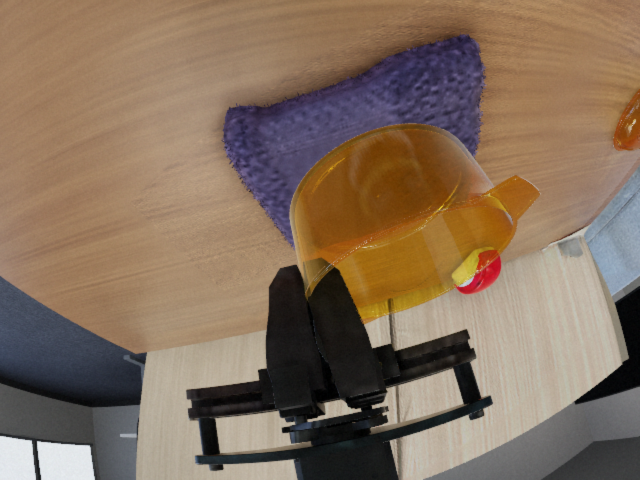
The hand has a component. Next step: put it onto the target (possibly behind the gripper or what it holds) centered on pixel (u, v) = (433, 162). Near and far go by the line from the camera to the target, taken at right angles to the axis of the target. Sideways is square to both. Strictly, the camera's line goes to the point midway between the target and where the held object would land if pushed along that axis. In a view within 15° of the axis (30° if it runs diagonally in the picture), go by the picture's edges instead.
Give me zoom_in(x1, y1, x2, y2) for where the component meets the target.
zoom_in(180, 0, 570, 390)
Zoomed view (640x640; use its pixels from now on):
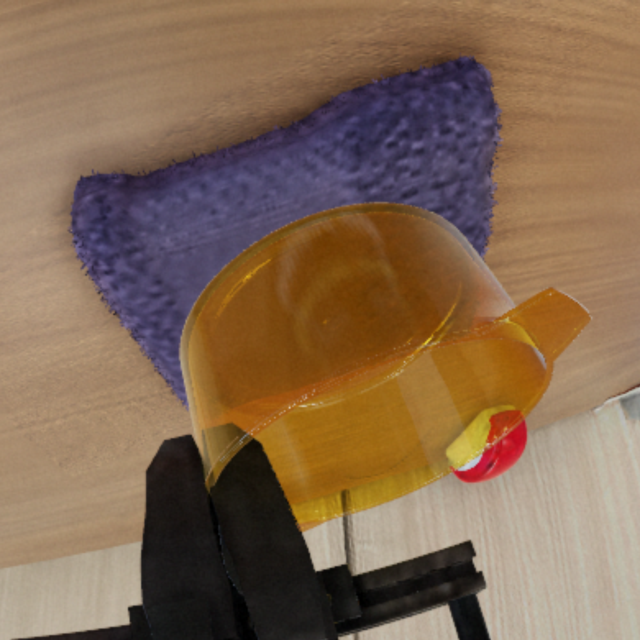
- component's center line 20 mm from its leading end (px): (360, 385)
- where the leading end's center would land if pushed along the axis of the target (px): (322, 301)
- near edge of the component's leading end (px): (261, 232)
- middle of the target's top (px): (415, 266)
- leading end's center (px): (332, 321)

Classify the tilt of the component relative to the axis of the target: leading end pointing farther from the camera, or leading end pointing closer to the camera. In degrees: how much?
0.9° closer

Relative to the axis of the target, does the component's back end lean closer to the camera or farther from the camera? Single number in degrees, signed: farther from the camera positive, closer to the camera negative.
+0.9

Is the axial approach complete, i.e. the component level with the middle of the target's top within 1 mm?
no

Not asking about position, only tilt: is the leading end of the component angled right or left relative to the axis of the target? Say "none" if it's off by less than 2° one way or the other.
none
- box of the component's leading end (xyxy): [179, 198, 466, 405]
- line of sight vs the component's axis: 55.8°
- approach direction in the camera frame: [-0.24, -0.82, 0.53]
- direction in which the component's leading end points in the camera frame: [-0.24, -0.83, 0.51]
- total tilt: 1.1°
